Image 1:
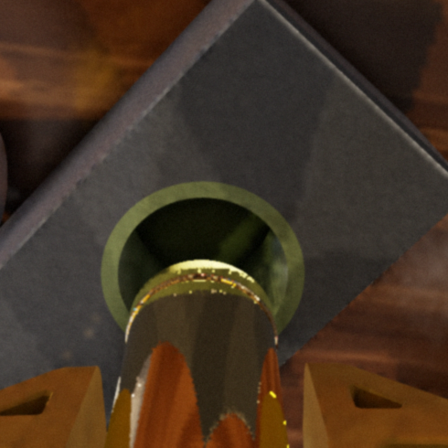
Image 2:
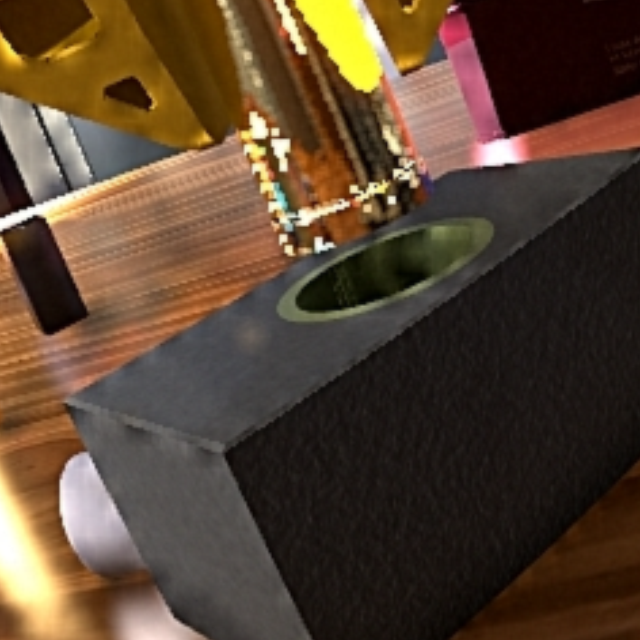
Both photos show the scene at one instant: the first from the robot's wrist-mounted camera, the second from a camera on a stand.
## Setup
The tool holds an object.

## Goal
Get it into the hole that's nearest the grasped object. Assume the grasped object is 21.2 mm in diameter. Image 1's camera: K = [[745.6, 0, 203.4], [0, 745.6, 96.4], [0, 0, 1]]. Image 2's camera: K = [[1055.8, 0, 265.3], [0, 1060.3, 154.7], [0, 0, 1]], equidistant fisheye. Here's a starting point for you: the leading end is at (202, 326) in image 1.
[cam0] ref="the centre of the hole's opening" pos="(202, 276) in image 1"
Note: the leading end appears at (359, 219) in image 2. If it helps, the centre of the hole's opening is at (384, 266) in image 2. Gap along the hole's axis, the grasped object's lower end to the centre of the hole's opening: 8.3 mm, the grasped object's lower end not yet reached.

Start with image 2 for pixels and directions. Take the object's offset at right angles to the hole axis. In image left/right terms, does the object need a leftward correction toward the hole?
No
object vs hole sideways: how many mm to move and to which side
0.8 mm, right
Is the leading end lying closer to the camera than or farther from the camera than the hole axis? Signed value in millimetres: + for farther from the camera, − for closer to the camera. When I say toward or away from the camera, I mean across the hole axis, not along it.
-3.4
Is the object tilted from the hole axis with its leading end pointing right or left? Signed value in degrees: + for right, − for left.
1
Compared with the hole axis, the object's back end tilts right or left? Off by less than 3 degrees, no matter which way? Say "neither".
neither
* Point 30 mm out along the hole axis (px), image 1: (203, 405)
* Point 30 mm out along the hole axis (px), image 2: (301, 59)
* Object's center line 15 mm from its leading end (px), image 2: (314, 112)
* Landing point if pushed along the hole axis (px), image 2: (381, 275)
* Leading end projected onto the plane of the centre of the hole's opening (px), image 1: (202, 297)
